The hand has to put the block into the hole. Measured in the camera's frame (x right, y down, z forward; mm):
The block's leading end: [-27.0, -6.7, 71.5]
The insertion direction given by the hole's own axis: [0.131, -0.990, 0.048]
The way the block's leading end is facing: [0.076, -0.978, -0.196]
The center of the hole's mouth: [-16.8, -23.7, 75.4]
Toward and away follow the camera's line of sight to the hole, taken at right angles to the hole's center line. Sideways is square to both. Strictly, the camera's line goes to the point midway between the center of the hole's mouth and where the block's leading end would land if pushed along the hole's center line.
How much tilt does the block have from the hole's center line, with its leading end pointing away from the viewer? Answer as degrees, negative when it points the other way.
-12
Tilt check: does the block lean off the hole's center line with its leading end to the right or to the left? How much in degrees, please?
Left, 7°
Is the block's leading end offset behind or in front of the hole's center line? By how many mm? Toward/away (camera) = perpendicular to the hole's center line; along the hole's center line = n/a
In front, 0.4 mm
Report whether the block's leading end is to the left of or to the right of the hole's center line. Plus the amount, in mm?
Left, 8.4 mm
